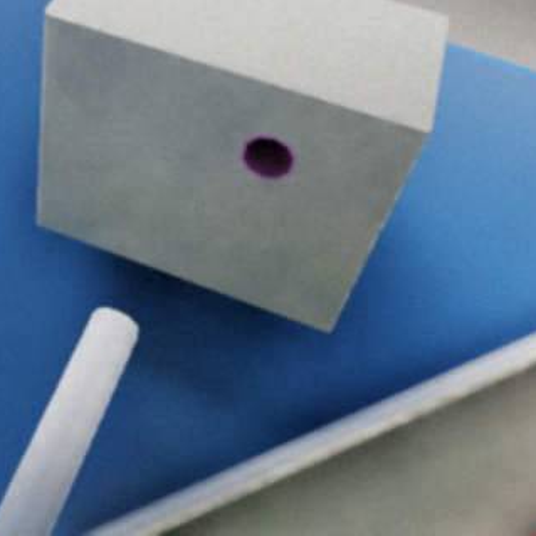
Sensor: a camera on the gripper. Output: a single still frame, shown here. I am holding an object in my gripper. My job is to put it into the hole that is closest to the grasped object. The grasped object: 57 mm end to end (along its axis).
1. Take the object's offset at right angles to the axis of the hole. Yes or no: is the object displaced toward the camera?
Yes
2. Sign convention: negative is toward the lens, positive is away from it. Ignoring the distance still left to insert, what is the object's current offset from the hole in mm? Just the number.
-6
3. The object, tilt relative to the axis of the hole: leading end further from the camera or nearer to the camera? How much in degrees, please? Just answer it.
14.2° nearer
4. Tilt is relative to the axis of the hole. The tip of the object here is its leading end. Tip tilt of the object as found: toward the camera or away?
As found, the tip is tilted 14.2° toward the camera.
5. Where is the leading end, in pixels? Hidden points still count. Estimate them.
(119, 317)
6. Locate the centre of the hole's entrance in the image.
(267, 158)
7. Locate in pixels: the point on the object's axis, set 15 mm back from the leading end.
(63, 437)
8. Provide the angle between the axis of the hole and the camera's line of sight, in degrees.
43.6
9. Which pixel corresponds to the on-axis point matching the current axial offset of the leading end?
(187, 379)
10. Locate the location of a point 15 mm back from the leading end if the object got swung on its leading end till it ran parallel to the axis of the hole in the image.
(68, 427)
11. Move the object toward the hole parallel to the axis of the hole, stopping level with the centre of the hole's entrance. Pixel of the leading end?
(216, 104)
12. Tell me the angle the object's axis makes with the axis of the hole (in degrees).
14.2
